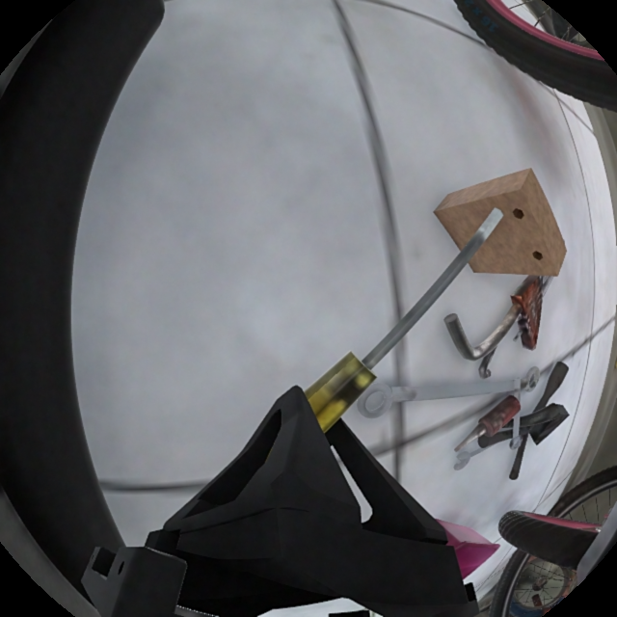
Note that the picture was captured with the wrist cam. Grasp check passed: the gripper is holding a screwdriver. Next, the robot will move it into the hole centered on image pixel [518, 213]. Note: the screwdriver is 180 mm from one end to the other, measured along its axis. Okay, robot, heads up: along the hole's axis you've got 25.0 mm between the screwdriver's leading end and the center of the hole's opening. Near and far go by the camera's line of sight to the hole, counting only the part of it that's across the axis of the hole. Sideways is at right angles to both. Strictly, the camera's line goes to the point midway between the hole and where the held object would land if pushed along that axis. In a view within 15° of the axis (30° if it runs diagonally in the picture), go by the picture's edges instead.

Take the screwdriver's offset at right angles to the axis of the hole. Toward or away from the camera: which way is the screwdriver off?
Toward the camera
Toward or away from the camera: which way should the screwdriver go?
Away from the camera
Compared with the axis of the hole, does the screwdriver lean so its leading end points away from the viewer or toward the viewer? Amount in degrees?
Toward, 7 deg
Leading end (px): (498, 212)
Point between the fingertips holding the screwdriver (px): (307, 406)
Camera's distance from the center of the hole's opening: 17.1 cm
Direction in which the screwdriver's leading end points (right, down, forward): [0.69, -0.72, -0.07]
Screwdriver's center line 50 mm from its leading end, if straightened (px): (449, 284)
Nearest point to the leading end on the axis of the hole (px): (503, 240)
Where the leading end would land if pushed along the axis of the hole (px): (513, 186)
